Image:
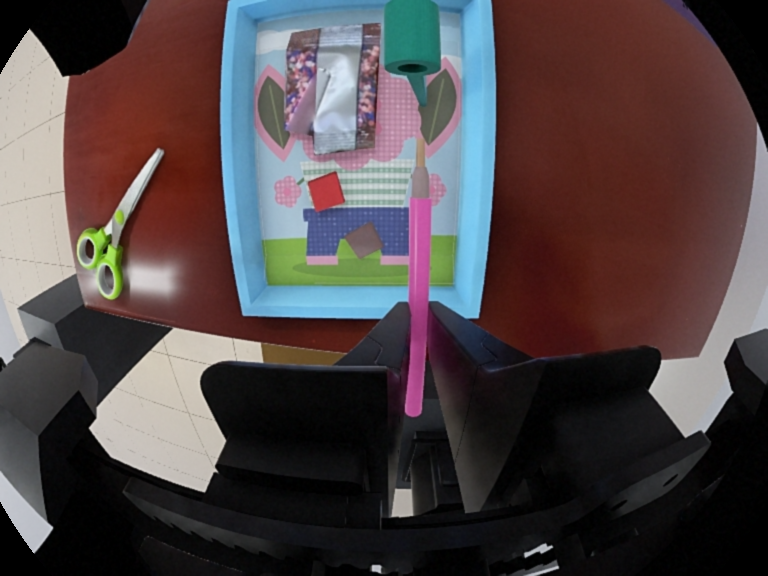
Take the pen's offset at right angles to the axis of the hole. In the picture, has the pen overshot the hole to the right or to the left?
It has overshot to the right.

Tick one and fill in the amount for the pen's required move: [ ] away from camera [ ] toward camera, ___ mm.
Toward camera, 3 mm

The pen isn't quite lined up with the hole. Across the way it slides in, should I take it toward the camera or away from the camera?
toward

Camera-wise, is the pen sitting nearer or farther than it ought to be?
farther
